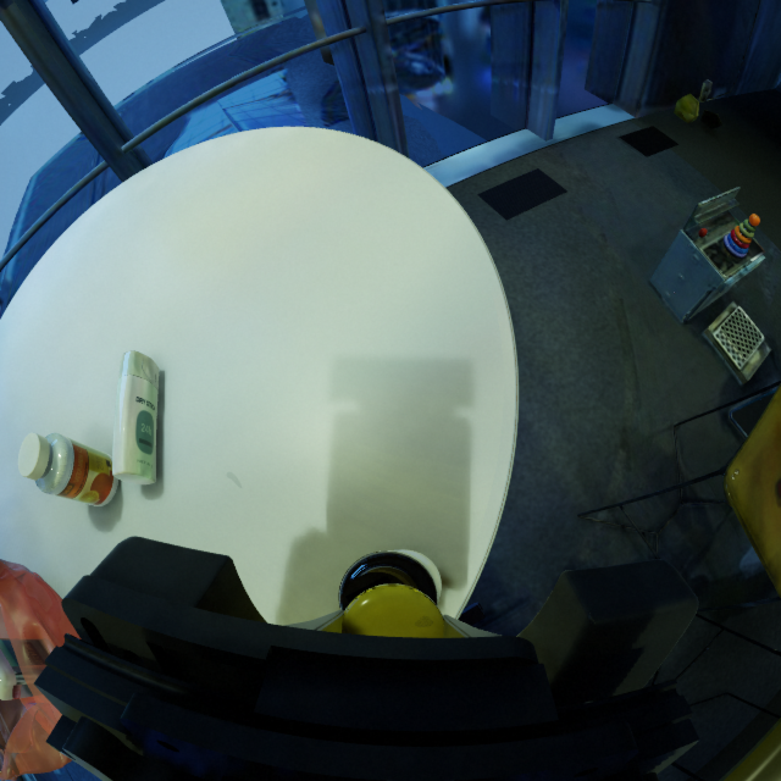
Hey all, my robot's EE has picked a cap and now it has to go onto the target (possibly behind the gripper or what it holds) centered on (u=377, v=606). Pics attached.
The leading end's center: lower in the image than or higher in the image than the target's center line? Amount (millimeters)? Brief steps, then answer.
Leading end at [392, 630], target at [377, 606]
Gap along the axis ≈ 11.0 mm
Pushed straight on, it lands at [396, 625]
Its miss has a component of 18.2 px toward the bottom of the picture
Scale that way ≈ 2.18 px/mm
Offset = 18.2 / 2.18 = 8.3 mm
Answer: 8.3 mm lower

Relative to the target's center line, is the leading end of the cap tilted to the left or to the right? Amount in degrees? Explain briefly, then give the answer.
Leading end at [392, 630]
10 mm back along its center line: [392, 635]
If it were straight, that would be at [388, 635]
The difference has a component of 3.6 px to the right
At about 2.63 px/mm, that's 3.6 / 2.63 = 1.4 mm
Its tail end leans asin(1.4 / 10) = 8° that way, so its leading end points to the left
Answer: 8° left
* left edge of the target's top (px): [341, 604]
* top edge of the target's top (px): [377, 571]
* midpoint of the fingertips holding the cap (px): [390, 621]
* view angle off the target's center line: 14°
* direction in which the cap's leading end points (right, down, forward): [0.01, 0.40, 0.92]
